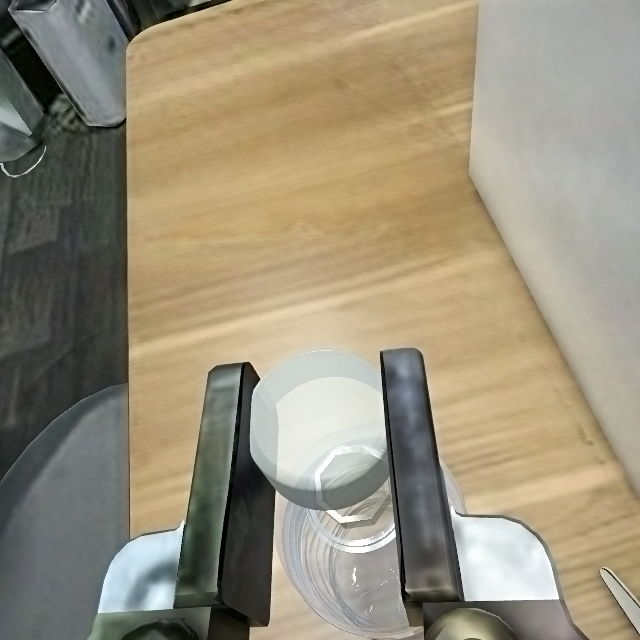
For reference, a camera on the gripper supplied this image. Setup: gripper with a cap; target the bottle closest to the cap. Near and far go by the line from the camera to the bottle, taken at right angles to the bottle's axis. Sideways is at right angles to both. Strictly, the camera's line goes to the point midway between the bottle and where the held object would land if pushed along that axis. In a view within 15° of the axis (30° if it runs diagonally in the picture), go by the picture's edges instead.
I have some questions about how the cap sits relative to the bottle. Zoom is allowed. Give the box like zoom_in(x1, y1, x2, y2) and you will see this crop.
zoom_in(220, 310, 510, 600)
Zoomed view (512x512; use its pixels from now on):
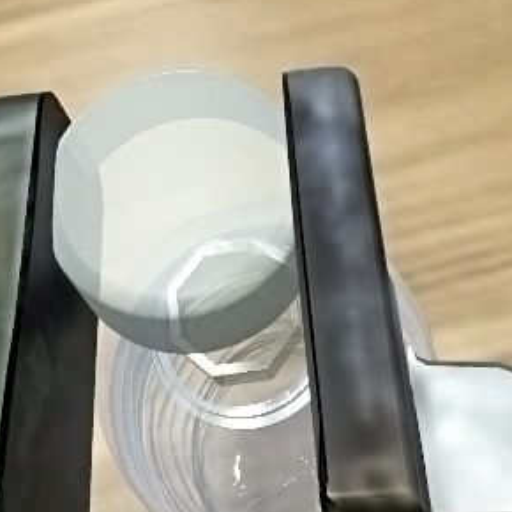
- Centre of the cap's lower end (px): [192, 227]
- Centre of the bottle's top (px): [231, 306]
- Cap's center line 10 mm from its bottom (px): [174, 182]
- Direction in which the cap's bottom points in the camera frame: [0.18, 0.59, 0.79]
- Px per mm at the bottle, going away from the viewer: 6.8
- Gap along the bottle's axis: 0.0491 m
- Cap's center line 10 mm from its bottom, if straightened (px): [173, 190]
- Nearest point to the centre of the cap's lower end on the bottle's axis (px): [168, 180]
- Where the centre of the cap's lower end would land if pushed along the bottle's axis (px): [249, 341]
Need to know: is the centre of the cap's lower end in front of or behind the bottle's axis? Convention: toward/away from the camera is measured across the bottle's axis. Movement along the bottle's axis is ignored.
In front
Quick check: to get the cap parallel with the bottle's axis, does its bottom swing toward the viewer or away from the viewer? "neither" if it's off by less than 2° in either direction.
Away
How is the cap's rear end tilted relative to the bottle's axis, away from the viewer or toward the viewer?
Away
